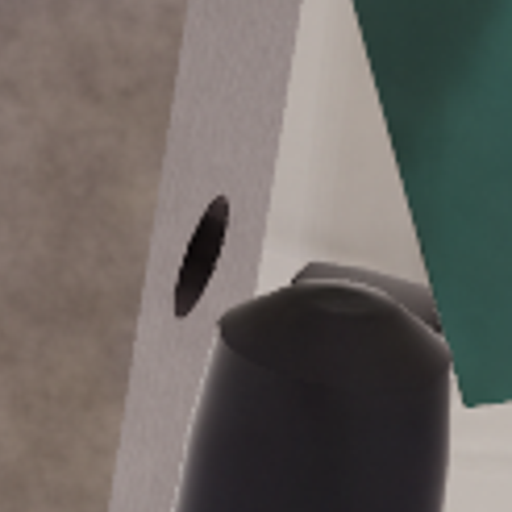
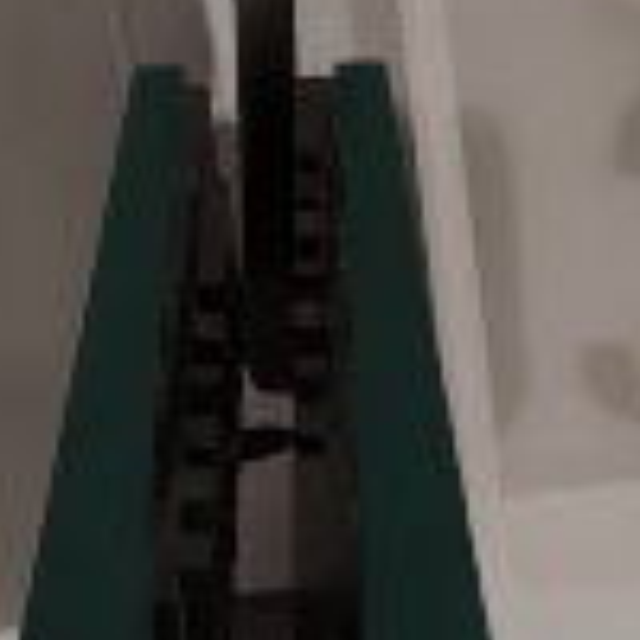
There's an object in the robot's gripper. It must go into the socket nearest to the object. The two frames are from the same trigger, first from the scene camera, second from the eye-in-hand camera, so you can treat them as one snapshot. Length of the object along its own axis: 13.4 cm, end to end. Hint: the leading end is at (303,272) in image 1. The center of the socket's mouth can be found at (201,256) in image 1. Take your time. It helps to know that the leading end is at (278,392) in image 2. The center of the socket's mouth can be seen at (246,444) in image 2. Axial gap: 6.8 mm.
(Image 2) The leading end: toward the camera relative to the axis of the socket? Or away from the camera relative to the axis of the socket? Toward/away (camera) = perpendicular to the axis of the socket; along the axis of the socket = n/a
Toward
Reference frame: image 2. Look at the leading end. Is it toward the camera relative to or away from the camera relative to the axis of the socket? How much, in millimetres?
3 mm toward
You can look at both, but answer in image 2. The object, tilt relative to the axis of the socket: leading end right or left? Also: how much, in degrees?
7° left
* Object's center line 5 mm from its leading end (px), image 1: (386,297)
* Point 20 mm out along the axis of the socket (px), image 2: (213,264)
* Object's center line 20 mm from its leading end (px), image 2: (271,199)
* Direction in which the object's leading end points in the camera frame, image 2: [0.04, 0.92, 0.38]
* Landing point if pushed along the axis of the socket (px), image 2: (288,451)
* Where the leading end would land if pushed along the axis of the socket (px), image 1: (185,245)
